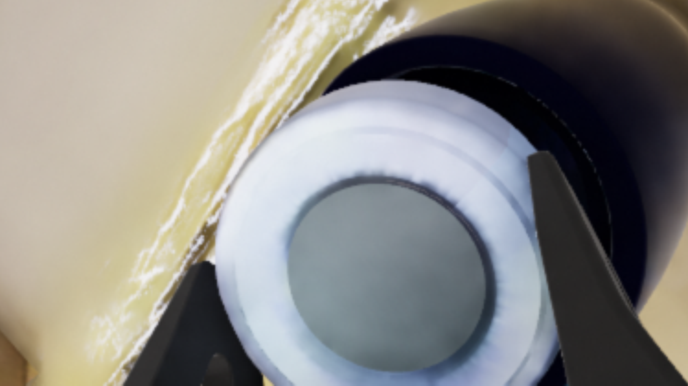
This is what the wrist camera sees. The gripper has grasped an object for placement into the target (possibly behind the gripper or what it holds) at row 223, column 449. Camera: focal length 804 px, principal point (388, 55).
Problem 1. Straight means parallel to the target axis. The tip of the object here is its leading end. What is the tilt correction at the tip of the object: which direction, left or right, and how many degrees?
Right, 14°

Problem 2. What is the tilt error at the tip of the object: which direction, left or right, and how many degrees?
Left, 14°

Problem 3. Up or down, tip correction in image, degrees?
Down 2°

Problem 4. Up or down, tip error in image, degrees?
Up 2°

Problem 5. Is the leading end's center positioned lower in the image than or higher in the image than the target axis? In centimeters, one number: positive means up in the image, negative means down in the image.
0.1
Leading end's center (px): (400, 243)
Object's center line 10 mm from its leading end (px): (389, 268)
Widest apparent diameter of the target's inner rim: 324 px
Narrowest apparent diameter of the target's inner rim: 277 px
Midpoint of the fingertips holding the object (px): (374, 224)

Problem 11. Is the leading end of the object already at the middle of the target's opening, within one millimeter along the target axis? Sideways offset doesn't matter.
No
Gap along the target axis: 1.6 cm
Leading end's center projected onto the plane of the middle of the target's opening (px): (434, 215)
